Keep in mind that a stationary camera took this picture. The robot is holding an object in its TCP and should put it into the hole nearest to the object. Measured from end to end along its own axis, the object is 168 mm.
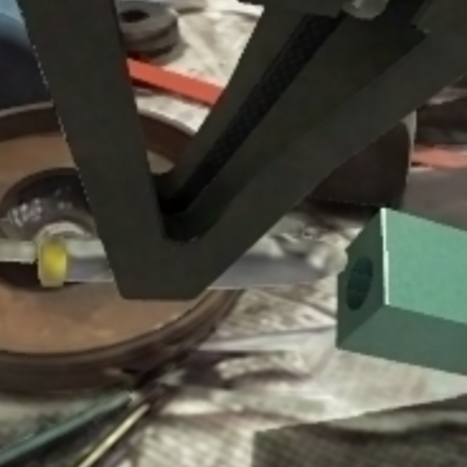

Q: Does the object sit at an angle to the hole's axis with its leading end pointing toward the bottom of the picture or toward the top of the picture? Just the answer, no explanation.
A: up

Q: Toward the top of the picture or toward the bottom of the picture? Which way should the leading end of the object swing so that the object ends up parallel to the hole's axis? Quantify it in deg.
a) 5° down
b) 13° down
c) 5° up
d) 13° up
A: b

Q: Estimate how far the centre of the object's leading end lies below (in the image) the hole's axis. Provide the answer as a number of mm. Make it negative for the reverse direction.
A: -3.4

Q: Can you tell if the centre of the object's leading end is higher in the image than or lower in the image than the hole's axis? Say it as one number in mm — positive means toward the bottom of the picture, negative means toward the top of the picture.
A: -3.4

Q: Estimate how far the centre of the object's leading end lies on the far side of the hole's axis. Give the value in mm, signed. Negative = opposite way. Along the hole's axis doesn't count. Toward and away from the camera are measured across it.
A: 1.3

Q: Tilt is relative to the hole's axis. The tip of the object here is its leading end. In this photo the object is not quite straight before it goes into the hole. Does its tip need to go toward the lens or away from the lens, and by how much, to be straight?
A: Toward the lens, 6°

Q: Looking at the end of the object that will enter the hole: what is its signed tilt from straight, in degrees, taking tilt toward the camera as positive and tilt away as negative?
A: -6°
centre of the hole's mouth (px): [359, 283]
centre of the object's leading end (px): [343, 259]
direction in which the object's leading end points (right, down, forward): [0.97, 0.03, 0.25]
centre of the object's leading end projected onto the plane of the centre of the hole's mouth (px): [361, 264]
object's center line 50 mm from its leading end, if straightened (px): [75, 188]
